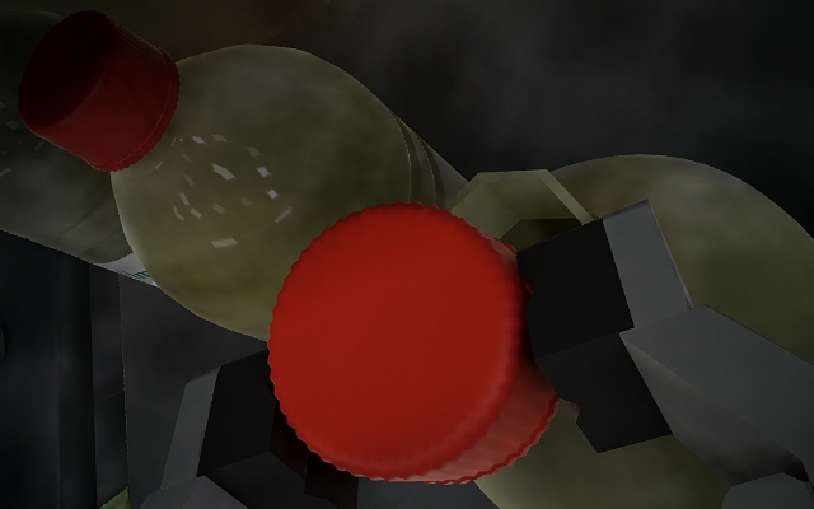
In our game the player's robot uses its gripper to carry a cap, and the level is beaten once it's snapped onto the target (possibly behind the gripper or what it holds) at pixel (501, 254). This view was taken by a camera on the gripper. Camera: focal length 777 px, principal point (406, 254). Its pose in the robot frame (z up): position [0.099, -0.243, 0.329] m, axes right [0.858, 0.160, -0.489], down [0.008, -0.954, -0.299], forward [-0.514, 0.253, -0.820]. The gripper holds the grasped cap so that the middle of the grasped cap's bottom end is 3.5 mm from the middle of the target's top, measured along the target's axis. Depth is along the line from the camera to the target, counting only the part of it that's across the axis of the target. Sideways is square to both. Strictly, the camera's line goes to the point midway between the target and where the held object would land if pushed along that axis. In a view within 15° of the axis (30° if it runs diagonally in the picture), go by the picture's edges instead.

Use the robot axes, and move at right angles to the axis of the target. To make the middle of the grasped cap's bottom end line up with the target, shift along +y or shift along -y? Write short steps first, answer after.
Move down in the image ≈ -14.3 mm, along [-0.43, -0.90, 0.00]
Move farther from the camera ≈ 2.5 mm, along [-0.90, 0.43, 0.00]
y: -14.3 × -0.9 + 2.5 × 0.43 = 13.9 mm
=> +y
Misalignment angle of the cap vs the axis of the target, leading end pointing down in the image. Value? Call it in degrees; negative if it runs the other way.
-1
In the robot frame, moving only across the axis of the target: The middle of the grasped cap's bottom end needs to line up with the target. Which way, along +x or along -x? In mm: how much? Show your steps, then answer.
Move down in the image ≈ -14.3 mm, along [-0.43, -0.90, 0.00]
Move farther from the camera ≈ 2.5 mm, along [-0.90, 0.43, 0.00]
x: -14.3 × -0.43 + 2.5 × -0.9 = 3.9 mm
=> 3.9 mm +x
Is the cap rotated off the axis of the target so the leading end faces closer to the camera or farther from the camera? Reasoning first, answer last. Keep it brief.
Leading end at (447, 354)
10 mm back along its center line: (414, 344)
If it were straight, that would be at (407, 336)
The difference has a component of 9.5 px closer to the camera
At about 7.58 px/mm, that's 9.5 / 7.58 = 1.3 mm
Its back end leans asin(1.3 / 10) = 7° that way, so its leading end points farther from the camera
=> Farther
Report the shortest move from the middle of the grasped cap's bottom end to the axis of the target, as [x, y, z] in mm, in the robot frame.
[3.8, 14.0, 0.0]
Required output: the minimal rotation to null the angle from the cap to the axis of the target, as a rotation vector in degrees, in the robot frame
[-4, -6, 0]
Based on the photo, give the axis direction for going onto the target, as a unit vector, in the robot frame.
[0.00, 0.00, -1.00]
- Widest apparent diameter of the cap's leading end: 252 px
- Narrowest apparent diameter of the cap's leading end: 232 px
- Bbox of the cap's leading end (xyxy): [338, 232, 571, 483]
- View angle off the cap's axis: 22°
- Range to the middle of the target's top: 10.1 cm
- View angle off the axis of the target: 29°
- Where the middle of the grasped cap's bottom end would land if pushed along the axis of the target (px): (459, 359)
